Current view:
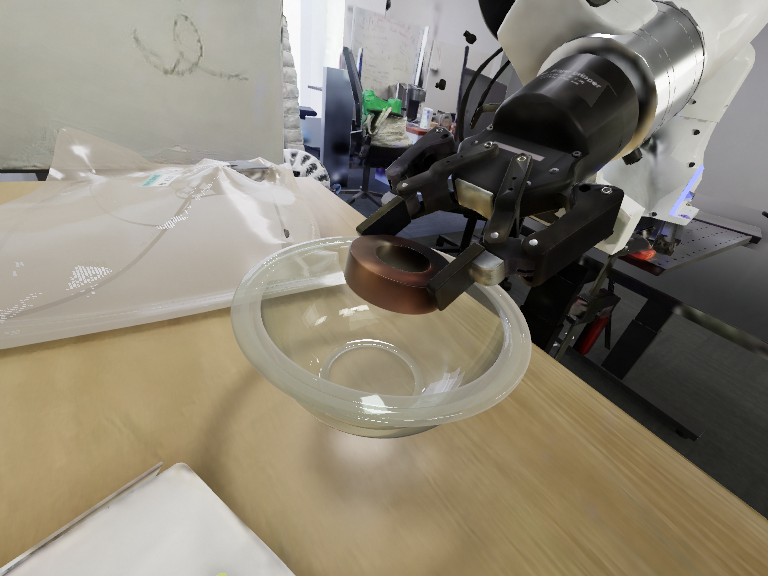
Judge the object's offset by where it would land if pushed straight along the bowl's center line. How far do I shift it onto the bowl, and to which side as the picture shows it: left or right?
4.1 mm to the left
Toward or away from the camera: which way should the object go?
Toward the camera
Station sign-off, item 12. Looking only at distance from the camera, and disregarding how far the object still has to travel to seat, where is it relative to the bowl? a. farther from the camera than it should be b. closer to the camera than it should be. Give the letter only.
a
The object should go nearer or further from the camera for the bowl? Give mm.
Nearer, 5.0 mm.
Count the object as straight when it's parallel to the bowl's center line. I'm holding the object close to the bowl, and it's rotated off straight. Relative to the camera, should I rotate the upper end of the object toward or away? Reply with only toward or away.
toward
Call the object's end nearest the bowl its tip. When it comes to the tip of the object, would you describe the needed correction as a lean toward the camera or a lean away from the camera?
Away
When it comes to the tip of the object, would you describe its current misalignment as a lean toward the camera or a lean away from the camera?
Toward
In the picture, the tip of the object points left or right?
left
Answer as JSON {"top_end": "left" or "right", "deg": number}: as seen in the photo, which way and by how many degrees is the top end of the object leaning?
{"top_end": "right", "deg": 6}
